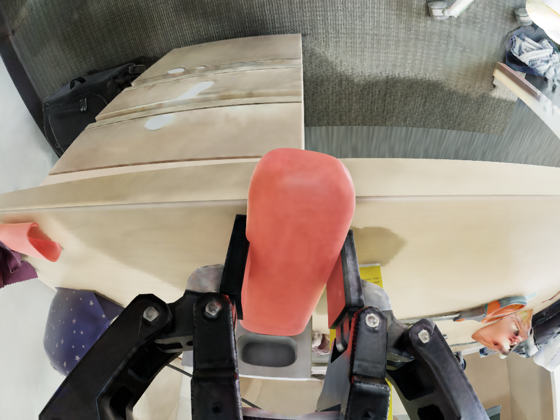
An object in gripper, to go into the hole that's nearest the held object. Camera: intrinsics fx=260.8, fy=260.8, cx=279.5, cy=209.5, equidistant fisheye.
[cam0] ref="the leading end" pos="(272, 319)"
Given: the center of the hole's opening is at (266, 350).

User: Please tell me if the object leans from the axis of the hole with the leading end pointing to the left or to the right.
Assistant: left
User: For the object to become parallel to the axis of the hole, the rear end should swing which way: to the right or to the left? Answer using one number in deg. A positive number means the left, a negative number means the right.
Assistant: +7
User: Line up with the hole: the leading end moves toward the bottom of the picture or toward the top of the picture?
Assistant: down
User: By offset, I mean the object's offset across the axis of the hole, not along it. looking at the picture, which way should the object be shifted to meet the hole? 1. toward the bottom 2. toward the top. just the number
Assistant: 1
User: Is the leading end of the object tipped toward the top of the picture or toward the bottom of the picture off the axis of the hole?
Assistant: down
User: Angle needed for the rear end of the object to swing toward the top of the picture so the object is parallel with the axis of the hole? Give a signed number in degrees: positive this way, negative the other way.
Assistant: -8
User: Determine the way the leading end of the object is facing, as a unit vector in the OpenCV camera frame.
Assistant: [-0.12, 0.73, 0.67]
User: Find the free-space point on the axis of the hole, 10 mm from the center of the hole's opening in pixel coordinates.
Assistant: (265, 348)
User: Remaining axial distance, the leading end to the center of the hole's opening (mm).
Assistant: Hard to tell when looking along the axis: about 8 to 28 mm. A side view would help.
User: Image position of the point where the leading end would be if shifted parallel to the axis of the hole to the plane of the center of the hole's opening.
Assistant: (273, 326)
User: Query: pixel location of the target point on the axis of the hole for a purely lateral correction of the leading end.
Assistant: (264, 346)
